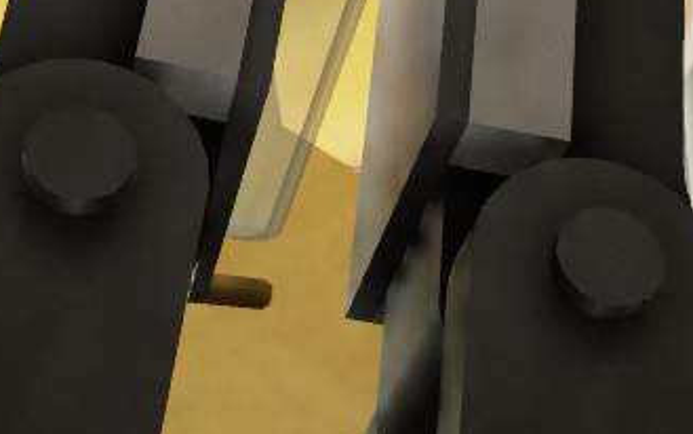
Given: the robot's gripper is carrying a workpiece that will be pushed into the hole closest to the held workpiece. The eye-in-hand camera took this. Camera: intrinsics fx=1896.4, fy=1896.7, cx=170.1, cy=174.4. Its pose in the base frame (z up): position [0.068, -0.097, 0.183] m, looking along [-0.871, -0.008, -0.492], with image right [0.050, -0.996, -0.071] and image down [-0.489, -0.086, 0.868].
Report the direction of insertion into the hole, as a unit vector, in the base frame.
[-1.00, 0.00, 0.00]

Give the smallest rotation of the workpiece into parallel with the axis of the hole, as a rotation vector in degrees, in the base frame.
[0, 2, 4]

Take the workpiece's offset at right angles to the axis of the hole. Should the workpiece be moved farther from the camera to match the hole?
Yes

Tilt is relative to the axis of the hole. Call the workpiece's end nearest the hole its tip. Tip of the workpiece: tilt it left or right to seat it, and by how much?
Right by 4°

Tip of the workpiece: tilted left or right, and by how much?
Left by 4°

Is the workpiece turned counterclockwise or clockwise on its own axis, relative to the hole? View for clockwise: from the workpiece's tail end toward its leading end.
clockwise

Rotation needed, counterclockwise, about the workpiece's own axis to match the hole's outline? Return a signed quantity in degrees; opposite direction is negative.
12

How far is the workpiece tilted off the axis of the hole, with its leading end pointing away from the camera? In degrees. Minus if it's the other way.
1
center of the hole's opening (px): (212, 288)
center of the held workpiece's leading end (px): (219, 231)
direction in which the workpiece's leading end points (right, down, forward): [-0.12, 0.46, 0.88]
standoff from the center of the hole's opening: 15.6 mm
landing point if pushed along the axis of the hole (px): (208, 303)
